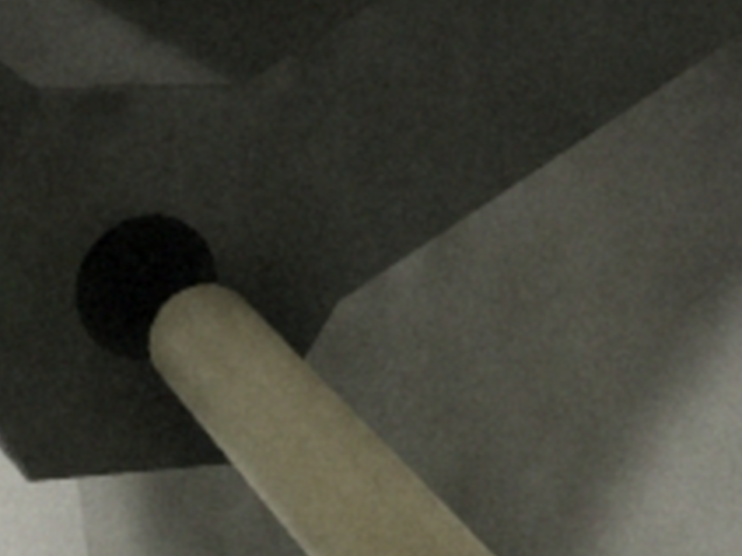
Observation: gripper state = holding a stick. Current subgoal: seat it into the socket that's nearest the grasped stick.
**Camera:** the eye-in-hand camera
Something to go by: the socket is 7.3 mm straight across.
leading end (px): [199, 334]
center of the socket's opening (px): [146, 287]
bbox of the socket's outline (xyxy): [75, 214, 217, 359]
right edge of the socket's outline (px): [217, 278]
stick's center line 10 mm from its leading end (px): [265, 408]
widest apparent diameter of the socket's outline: 151 px
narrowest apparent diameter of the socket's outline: 135 px
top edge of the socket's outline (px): [145, 214]
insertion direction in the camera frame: [-0.39, -0.39, 0.83]
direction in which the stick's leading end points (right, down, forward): [-0.33, -0.42, 0.84]
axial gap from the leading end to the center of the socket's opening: 1 mm
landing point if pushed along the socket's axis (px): [190, 326]
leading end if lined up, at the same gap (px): [155, 295]

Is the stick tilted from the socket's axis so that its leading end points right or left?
right

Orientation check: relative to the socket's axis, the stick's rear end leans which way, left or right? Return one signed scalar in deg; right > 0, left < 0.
-4

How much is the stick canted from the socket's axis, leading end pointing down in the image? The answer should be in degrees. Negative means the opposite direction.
-1

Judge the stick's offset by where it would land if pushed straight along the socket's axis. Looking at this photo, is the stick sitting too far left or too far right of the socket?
It's sitting too far right.

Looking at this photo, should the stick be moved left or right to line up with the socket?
It should be moved left.
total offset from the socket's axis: 3 mm
